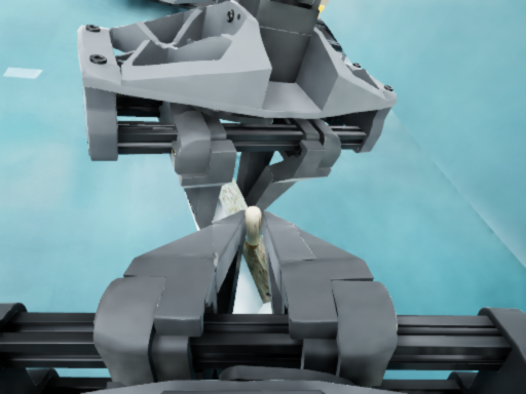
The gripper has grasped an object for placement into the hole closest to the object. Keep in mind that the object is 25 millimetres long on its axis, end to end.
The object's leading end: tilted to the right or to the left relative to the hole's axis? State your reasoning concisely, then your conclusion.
Leading end at (253, 241)
20 mm back along its center line: (253, 216)
If it were straight, that would be at (264, 216)
The difference has a component of 10.1 px to the left
At about 2.02 px/mm, that's 10.1 / 2.02 = 5.0 mm
Its tail end leans asin(5.0 / 20) = 14° that way, so its leading end points to the right
=> Right

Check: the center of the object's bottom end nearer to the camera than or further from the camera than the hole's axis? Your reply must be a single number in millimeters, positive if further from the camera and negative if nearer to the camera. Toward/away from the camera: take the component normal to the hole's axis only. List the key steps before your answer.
Leading end at (253, 241), hole at (252, 243)
Gap along the axis ≈ 4.3 mm
Pushed straight in, it lands at (251, 245)
Its miss has a component of 2.8 px nearer to the camera
Scale that way ≈ 1.4 px/mm
Offset = 2.8 / 1.4 = 2.0 mm
=> -2.0

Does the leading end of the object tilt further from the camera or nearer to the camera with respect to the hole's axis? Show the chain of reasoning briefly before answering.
Leading end at (253, 241)
20 mm back along its center line: (253, 216)
If it were straight, that would be at (264, 216)
The difference has a component of 3.2 px nearer to the camera
At about 1.42 px/mm, that's 3.2 / 1.42 = 2.3 mm
Its tail end leans asin(2.3 / 20) = 7° that way, so its leading end points further from the camera
=> Further

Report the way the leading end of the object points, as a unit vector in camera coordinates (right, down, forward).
[-0.02, 0.70, 0.71]

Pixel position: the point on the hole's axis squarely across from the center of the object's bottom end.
(254, 238)
